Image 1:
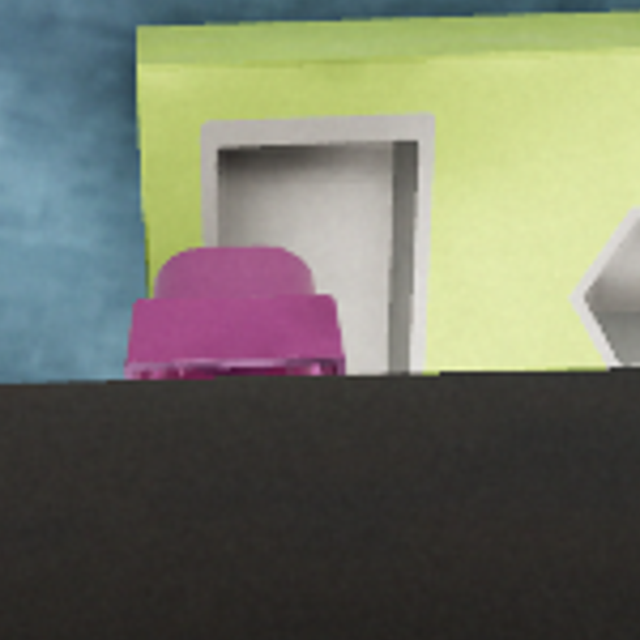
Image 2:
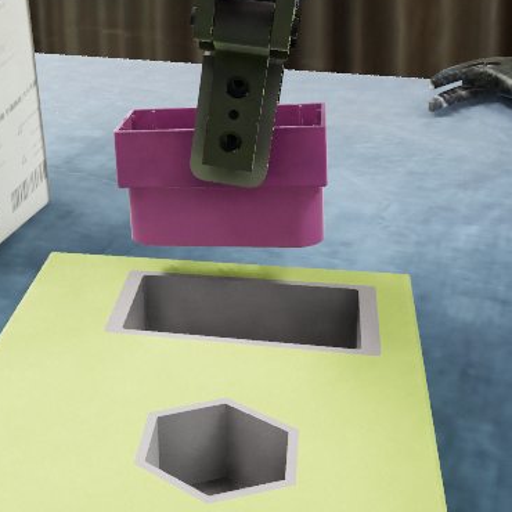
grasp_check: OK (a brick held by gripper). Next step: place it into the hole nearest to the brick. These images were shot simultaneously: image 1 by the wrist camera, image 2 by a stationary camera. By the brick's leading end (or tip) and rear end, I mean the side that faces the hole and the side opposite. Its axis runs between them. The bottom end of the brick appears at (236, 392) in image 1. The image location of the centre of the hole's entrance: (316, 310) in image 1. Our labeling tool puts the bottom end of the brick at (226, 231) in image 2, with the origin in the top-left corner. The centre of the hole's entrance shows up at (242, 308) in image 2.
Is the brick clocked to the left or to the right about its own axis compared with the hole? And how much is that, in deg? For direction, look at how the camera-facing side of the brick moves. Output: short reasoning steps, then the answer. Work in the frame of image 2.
Across its leading end, its midline runs from (135, 231) to (324, 232)
Matched to the hole, that would run from (135, 230) to (324, 232)
So it's rolled about 0°
So: 0 degrees
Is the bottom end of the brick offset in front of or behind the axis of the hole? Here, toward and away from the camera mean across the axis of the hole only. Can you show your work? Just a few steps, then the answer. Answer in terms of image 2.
Image 2: leading end at (226, 231), hole at (242, 308)
Image 1: leading end at (236, 392), hole at (316, 310)
Let g be the gap along the axis, d the offset away from image 2's camera, and s the offset to the right in image 2
s ≈ -4.5 mm
In image 2 it looks 24.1 mm out along the axis: 0.88 g + 0.47 d = 24.1
In image 1 it looks -17.8 mm across the axis (right is positive): -0.99 d + 0.17 s = -17.8
Solving: g = 18.2 mm, d = 17.2 mm
So: Behind
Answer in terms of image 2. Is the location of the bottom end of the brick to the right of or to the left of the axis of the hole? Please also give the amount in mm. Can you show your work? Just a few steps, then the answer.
Leading end at (226, 231), hole at (242, 308)
Gap along the axis ≈ 18.1 mm
Pushed straight in, it lands at (227, 282)
Its miss has a component of 14.6 px to the left
Scale that way ≈ 3.24 px/mm
Offset = 14.6 / 3.24 = 4.5 mm
So: 4.5 mm left
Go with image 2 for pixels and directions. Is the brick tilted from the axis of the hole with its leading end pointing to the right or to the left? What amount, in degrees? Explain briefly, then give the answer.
Leading end at (226, 231)
10 mm back along its center line: (225, 202)
If it were straight, that would be at (226, 202)
The difference has a component of 1.3 px to the left
At about 3.23 px/mm, that's 1.3 / 3.23 = 0.4 mm
Its rear end leans asin(0.4 / 10) = 2° that way, so its leading end points to the right
So: 2 degrees right
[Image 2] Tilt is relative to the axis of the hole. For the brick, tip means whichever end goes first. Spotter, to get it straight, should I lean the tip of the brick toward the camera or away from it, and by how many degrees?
Away from the camera, 4°
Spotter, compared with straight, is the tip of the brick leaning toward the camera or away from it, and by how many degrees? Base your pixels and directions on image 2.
Toward the camera, 4°
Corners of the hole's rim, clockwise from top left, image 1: (215, 147), (419, 139), (406, 455), (222, 466)
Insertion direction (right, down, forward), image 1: [-0.09, -0.36, 0.93]
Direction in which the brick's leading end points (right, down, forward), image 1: [-0.03, -0.40, 0.91]
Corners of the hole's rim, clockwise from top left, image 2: (143, 274), (358, 289), (361, 349), (121, 328)
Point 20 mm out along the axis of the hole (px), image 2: (241, 249)
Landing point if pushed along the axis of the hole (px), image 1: (229, 343)
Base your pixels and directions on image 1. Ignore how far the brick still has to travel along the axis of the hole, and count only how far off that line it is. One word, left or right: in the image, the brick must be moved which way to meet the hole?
right
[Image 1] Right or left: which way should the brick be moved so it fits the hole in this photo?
right
